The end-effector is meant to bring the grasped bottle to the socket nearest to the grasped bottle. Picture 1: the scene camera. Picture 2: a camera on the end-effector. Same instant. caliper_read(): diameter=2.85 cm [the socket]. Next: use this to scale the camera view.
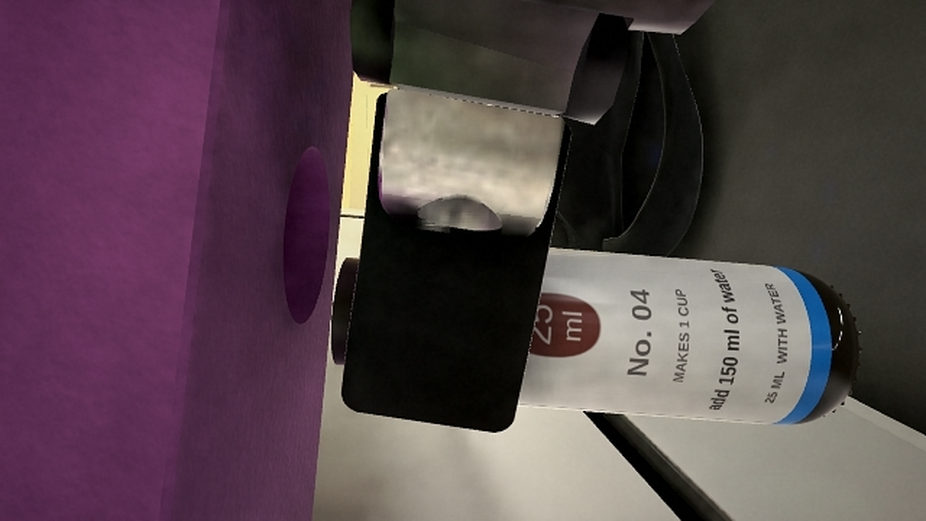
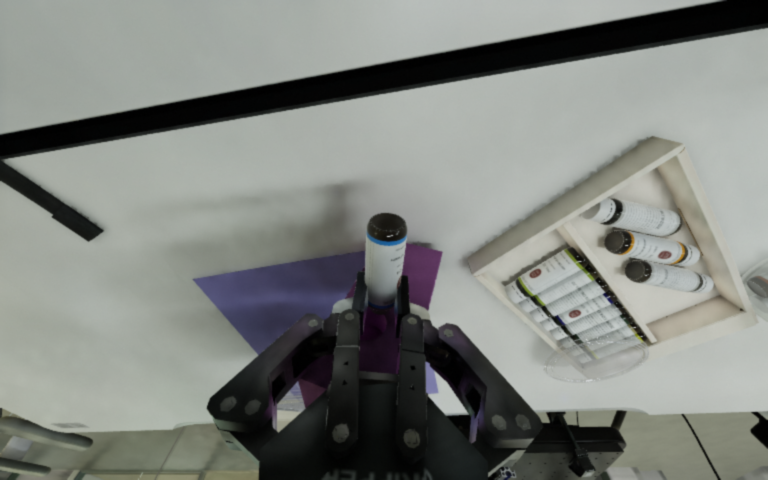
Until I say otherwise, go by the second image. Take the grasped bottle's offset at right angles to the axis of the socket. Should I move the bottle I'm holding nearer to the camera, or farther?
I should move it nearer.
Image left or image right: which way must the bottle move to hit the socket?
Image left
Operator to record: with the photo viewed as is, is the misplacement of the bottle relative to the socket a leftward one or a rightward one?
Rightward
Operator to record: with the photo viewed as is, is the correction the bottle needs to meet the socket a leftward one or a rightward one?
Leftward
